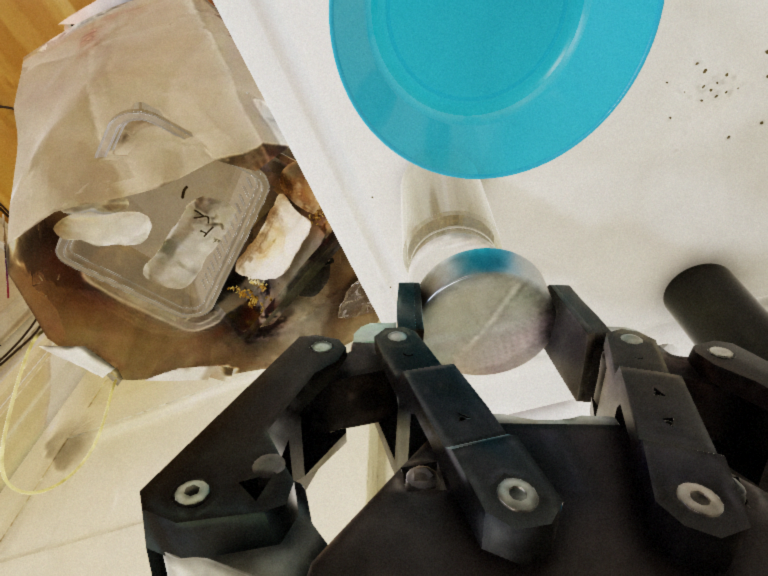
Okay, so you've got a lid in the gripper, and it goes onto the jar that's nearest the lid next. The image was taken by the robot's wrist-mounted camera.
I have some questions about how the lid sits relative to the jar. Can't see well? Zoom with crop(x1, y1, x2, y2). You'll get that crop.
crop(360, 170, 590, 400)
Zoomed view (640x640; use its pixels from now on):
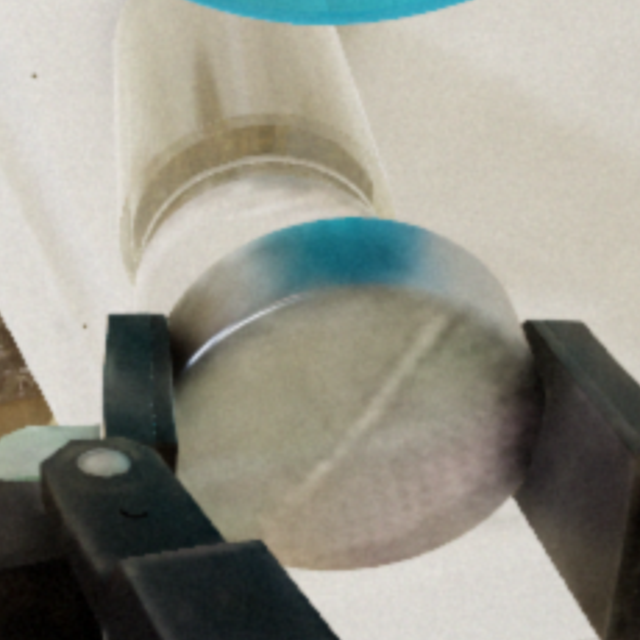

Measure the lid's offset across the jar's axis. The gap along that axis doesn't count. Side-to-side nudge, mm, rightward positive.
-7 mm

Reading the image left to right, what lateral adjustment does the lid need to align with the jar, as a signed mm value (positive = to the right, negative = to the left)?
-7 mm

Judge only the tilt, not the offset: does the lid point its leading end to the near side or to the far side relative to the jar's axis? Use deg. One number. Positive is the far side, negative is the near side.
-1

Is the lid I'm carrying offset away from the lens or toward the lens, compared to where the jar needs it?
It's offset toward the lens.

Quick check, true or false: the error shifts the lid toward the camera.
True

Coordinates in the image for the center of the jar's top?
[270, 310]

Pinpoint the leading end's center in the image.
[333, 366]

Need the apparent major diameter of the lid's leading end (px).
368 px

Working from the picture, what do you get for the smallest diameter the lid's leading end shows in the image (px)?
278 px

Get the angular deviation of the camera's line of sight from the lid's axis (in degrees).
40 degrees

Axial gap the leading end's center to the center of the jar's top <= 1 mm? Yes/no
No

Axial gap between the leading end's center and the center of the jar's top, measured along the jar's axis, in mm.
26 mm

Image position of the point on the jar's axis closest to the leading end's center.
[291, 430]

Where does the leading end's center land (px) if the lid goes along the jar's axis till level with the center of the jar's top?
[306, 249]
